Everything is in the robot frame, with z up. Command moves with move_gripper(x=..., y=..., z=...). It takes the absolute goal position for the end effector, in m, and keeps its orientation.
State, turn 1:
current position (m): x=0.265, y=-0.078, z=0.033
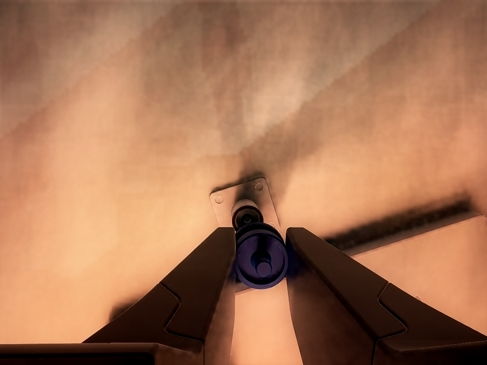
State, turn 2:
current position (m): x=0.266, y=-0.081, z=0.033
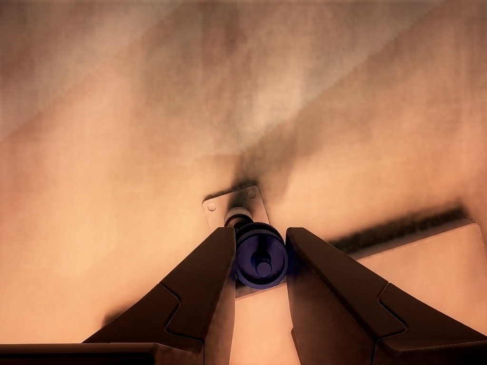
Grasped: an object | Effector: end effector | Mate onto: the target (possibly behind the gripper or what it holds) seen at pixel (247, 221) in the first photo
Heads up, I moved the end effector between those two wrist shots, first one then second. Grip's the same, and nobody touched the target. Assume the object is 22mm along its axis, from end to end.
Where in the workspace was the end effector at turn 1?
x=0.265, y=-0.078, z=0.033
